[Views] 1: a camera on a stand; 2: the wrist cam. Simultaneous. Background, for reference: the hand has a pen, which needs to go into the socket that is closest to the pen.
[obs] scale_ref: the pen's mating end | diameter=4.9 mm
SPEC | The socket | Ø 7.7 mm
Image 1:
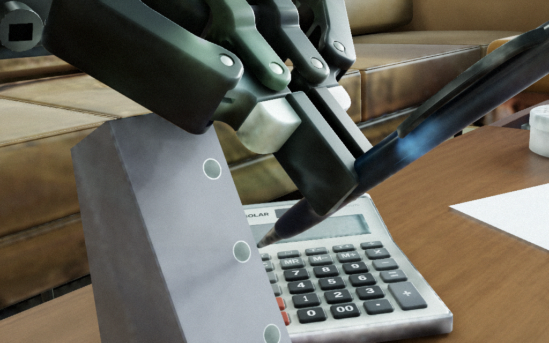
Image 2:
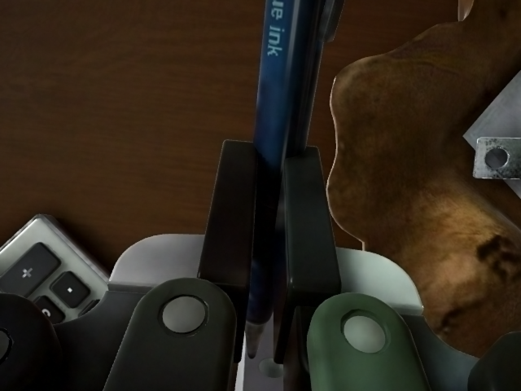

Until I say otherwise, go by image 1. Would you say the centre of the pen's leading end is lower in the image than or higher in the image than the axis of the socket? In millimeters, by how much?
higher, 0.2 mm
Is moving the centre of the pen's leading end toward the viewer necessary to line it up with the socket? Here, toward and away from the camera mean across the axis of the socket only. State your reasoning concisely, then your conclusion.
Image 1: leading end at (257, 246), socket at (241, 251)
Image 2: leading end at (251, 357), socket at (272, 367)
Let g be the gap along the axis, d the offset away from image 1's camera, and s the offset downward in image 1
s ≈ -0.2 mm
In image 1 it looks 6.6 mm out along the axis: 0.61 g + 0.79 d = 6.6
In image 2 it looks -6.3 mm across the axis (right is positive): -1.0 d - 0.01 s = -6.3
Solving: g = 2.7 mm, d = 6.3 mm
Answer: yes
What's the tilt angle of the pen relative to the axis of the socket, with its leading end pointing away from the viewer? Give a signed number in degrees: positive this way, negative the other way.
1
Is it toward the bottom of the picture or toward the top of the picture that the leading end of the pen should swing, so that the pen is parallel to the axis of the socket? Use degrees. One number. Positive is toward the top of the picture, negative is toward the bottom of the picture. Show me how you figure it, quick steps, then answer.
Leading end at (257, 246)
50 mm back along its center line: (337, 191)
If it were straight, that would be at (350, 221)
The difference has a component of 32.5 px toward the top of the picture
At about 3.01 px/mm, that's 32.5 / 3.01 = 10.8 mm
Its tail end leans asin(10.8 / 50) = 12° that way, so its leading end points toward the bottom of the picture
Answer: 12
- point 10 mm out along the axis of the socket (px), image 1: (257, 247)
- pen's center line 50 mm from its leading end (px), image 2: (270, 208)
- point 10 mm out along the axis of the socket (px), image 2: (276, 338)
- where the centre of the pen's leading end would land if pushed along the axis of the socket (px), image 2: (250, 364)
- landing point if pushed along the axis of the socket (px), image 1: (254, 247)
